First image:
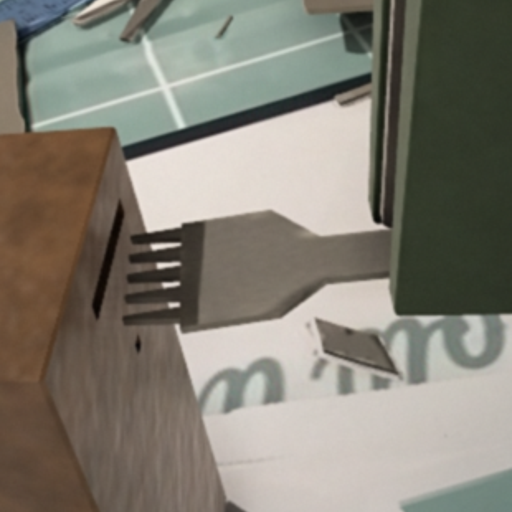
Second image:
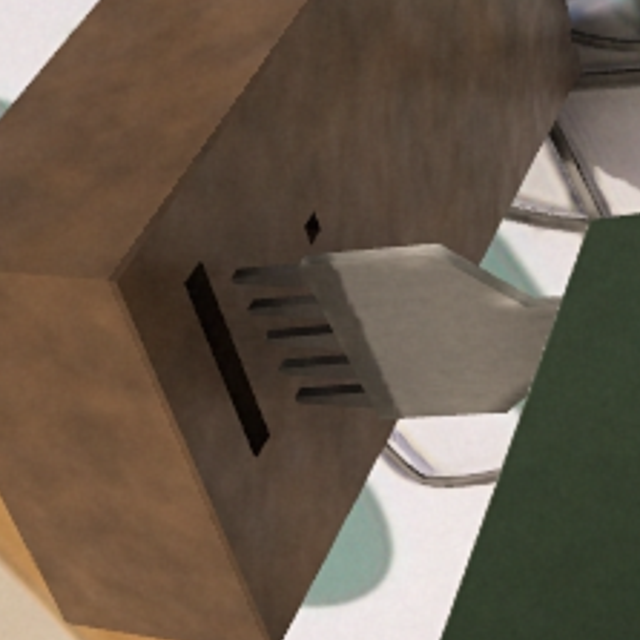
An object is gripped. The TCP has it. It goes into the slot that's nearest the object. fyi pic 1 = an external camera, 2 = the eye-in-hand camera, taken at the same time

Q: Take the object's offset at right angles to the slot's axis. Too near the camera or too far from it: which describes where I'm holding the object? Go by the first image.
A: Too far from it.

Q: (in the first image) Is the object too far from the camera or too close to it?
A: Too far from the camera, by 2.5 mm.

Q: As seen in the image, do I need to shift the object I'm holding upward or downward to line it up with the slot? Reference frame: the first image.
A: upward

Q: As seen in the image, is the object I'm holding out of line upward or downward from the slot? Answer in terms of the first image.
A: downward

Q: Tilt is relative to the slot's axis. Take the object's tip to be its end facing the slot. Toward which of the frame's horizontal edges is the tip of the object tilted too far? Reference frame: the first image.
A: Toward the bottom edge

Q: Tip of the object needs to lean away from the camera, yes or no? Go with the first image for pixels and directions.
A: Yes
